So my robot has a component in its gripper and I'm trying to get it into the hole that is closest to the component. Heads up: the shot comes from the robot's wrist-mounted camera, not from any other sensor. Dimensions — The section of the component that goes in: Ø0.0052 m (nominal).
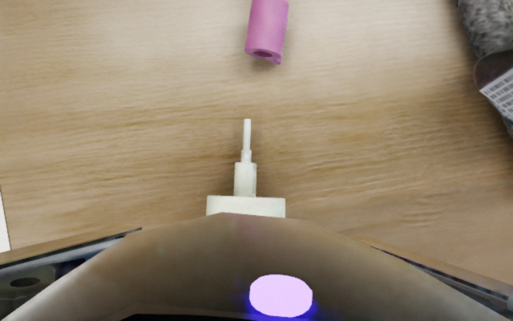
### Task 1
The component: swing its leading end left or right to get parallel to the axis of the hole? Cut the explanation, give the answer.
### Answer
Right

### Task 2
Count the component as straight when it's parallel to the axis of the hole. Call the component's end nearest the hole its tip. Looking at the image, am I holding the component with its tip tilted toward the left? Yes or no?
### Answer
Yes

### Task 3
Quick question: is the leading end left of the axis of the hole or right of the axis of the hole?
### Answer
Left

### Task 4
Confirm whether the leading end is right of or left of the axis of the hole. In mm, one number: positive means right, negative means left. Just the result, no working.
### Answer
-3

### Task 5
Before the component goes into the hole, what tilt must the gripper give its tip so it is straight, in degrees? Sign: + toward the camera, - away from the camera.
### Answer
+15°
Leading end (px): (247, 119)
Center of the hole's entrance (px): (262, 54)
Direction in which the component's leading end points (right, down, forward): [0.03, -0.98, 0.20]
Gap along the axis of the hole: 34 mm
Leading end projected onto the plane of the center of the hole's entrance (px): (257, 54)
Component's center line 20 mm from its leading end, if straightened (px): (241, 157)
